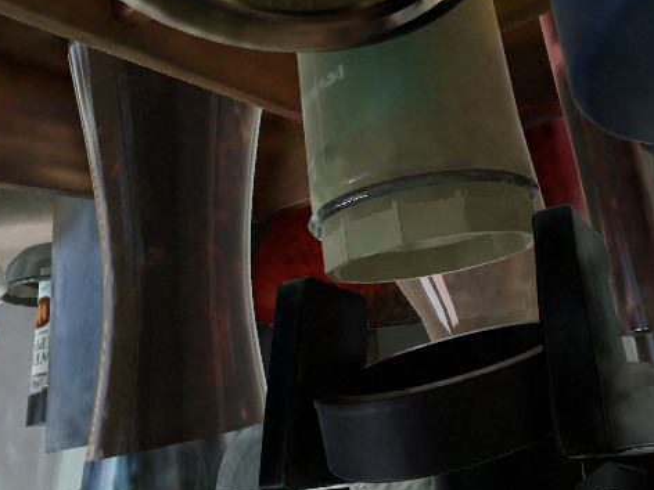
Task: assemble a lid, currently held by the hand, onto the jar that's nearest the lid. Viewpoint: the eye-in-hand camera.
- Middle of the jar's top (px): (434, 260)
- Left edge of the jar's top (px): (326, 279)
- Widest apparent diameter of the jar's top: 213 px
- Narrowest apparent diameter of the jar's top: 37 px
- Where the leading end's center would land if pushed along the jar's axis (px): (434, 254)
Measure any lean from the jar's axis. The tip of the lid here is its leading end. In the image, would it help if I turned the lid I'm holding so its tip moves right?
Yes
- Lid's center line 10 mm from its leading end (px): (463, 408)
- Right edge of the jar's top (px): (538, 241)
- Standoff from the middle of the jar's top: 19.1 mm
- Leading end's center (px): (450, 354)
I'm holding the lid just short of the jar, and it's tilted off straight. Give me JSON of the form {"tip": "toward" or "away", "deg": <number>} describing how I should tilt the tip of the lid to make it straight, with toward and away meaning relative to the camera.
{"tip": "away", "deg": 10}
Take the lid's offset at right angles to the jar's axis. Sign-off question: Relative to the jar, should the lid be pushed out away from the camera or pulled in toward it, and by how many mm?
Out away from the camera, 6.2 mm
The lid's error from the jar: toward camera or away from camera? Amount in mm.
Toward camera, 6.2 mm.
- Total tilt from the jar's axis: 11 deg
